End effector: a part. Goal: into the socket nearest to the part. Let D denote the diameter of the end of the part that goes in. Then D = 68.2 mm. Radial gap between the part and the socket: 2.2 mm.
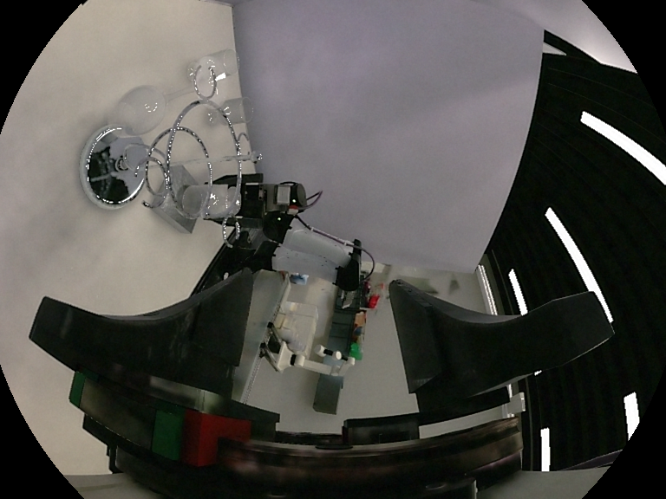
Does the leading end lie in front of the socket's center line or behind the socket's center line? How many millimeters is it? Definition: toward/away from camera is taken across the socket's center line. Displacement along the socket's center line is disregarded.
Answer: Can't tell exactly from this view: probably between 2.0 mm behind and 16.0 mm behind. I'd look again from closer, or from another side.

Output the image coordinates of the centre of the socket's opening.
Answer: (186, 200)

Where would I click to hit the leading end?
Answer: (192, 201)

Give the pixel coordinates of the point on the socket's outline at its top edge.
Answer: (187, 184)

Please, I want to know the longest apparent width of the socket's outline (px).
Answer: 33

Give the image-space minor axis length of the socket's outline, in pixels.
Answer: 21

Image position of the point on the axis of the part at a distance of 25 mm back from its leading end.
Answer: (200, 201)

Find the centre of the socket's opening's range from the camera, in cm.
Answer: 57.1 cm

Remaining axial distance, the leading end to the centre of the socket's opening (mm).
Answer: Unclear at this size: roughly 0 to 39 mm. A closer look would help.

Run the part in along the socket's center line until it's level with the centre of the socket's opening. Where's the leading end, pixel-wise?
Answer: (187, 201)
